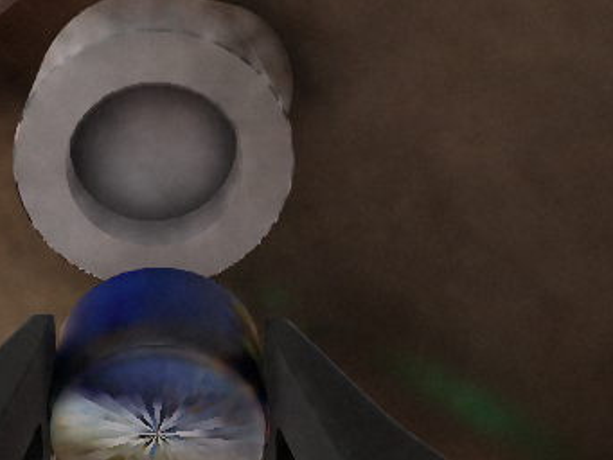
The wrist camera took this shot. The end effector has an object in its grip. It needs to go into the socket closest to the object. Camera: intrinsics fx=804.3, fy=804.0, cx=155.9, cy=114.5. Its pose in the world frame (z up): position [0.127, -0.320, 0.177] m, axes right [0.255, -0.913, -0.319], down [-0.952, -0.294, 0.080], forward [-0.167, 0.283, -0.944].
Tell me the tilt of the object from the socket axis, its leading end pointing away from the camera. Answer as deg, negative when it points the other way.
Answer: -1
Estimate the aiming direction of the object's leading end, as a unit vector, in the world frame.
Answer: [0.19, 0.37, -0.91]
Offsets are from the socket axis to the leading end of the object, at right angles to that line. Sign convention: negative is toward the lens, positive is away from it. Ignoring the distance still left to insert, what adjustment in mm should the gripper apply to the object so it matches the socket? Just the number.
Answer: -17.6
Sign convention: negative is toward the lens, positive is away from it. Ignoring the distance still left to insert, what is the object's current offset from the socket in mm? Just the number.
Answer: 17.6
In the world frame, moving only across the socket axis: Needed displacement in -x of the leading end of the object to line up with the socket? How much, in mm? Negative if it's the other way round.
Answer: -16.8
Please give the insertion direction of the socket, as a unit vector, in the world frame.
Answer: [0.16, 0.39, -0.91]
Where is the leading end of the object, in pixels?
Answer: (158, 354)
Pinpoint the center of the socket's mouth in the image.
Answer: (154, 166)
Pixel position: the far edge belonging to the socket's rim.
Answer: (157, 246)
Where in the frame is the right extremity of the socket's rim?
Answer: (243, 162)
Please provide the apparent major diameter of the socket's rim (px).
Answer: 177
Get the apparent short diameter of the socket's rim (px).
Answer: 162
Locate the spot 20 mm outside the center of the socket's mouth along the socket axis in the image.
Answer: (157, 219)
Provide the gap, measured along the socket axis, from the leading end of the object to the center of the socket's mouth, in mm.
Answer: 29.3
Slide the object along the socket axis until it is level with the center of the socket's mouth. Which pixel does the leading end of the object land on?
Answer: (154, 255)
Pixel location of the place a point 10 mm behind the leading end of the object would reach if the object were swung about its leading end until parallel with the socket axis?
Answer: (160, 399)
